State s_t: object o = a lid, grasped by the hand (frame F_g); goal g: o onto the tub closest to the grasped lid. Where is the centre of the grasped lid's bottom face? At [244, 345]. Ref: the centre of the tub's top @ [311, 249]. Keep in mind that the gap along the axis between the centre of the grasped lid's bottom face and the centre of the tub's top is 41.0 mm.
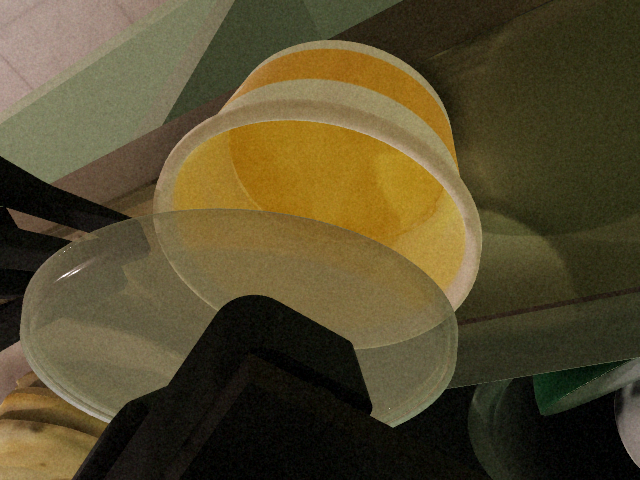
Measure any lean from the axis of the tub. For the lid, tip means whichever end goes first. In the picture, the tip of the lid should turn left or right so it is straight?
right

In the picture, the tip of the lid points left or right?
left

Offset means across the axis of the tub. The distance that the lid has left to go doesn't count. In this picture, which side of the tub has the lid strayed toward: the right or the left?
It has strayed toward the left.

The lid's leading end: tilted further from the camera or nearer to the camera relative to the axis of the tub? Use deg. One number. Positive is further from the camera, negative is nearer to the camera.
-4

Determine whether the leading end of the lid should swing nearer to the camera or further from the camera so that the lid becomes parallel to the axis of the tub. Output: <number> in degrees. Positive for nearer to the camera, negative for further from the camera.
-4

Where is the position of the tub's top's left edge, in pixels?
[151, 204]

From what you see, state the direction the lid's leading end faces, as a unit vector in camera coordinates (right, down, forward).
[0.01, -0.78, 0.63]

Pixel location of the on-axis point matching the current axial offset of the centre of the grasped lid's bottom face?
[284, 354]

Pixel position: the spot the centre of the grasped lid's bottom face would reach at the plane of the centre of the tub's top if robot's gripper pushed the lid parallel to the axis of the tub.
[277, 242]

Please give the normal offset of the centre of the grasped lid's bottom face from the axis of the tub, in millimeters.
11.3 mm
